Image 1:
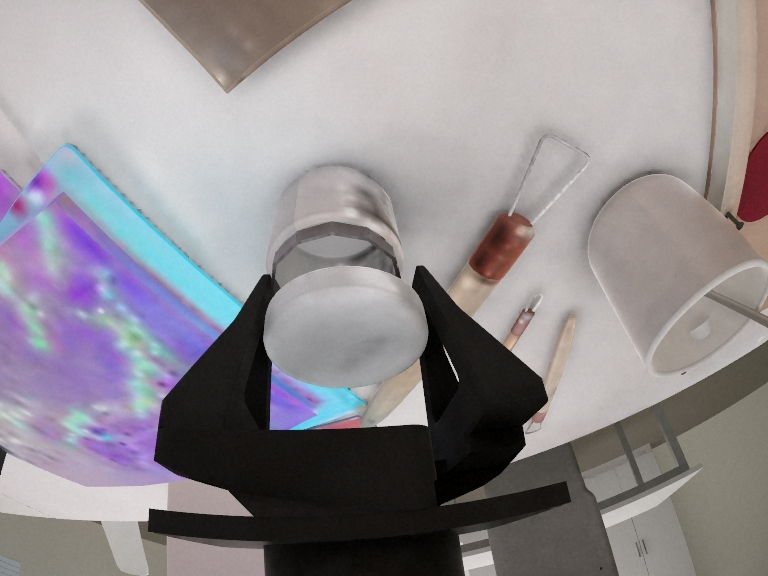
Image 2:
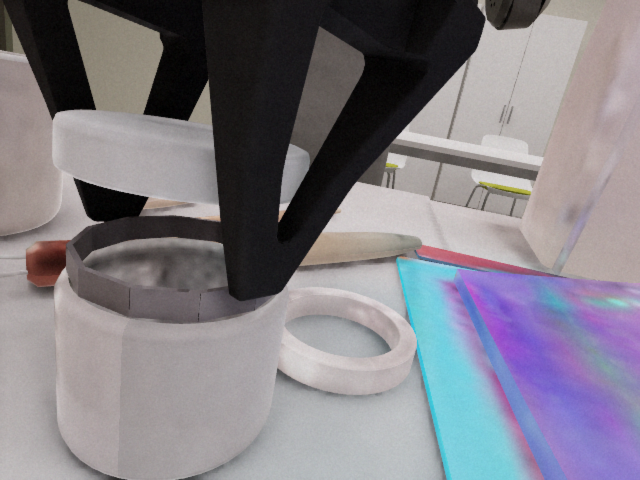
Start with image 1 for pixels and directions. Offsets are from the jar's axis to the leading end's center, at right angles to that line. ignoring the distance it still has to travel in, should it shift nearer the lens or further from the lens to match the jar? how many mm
nearer the lens, 2.3 mm

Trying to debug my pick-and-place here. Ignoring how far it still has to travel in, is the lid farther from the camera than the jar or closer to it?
Farther

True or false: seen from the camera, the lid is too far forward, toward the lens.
False

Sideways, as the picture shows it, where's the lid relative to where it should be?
Too far right

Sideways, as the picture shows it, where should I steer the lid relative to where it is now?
Further left

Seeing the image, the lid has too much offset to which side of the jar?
The right
